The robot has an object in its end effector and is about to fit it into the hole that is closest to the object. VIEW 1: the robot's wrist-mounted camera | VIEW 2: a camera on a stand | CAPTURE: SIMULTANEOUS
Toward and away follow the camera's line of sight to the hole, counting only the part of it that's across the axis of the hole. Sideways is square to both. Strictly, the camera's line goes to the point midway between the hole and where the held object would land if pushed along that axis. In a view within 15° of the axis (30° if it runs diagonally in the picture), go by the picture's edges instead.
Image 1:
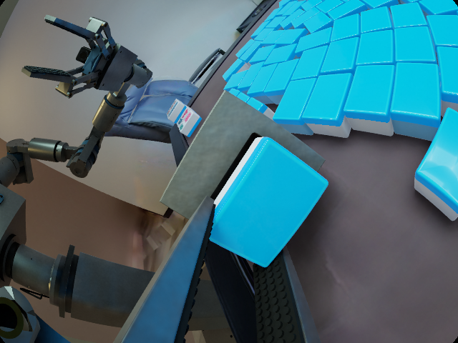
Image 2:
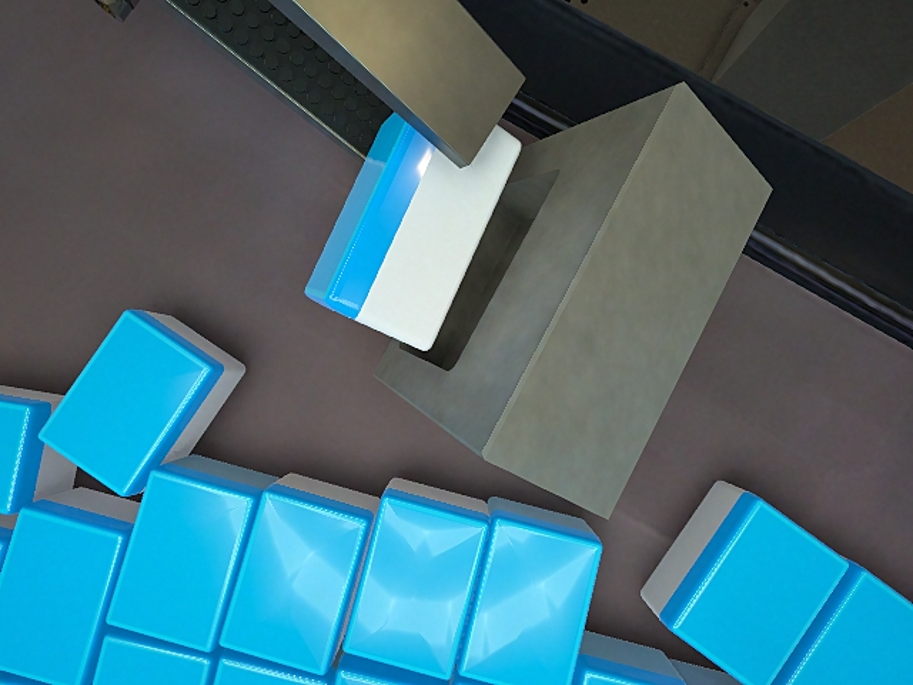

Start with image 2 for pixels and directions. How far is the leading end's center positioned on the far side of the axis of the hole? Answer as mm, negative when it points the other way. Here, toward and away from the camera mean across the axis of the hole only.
2
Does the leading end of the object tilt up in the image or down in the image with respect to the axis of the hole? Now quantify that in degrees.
Up, 5.2°
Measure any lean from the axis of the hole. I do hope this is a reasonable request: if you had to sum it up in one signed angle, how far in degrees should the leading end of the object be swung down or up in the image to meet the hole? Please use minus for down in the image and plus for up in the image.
-5.2°
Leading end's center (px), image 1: (258, 194)
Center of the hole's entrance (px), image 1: (255, 188)
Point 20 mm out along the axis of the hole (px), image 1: (259, 200)
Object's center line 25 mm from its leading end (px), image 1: (268, 211)
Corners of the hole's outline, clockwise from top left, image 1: (253, 130), (306, 167), (255, 236), (203, 206)
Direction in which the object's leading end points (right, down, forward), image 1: [-0.03, -0.16, 0.99]
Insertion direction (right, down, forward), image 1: [0.03, -0.22, 0.97]
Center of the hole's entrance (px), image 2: (470, 267)
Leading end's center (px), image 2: (446, 249)
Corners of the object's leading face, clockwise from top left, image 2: (459, 171), (526, 141), (430, 354), (384, 333)
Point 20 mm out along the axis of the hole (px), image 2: (406, 223)
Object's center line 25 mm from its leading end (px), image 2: (357, 198)
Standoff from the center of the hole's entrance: 7 mm
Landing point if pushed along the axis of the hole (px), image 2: (469, 265)
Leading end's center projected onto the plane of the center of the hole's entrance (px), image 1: (256, 190)
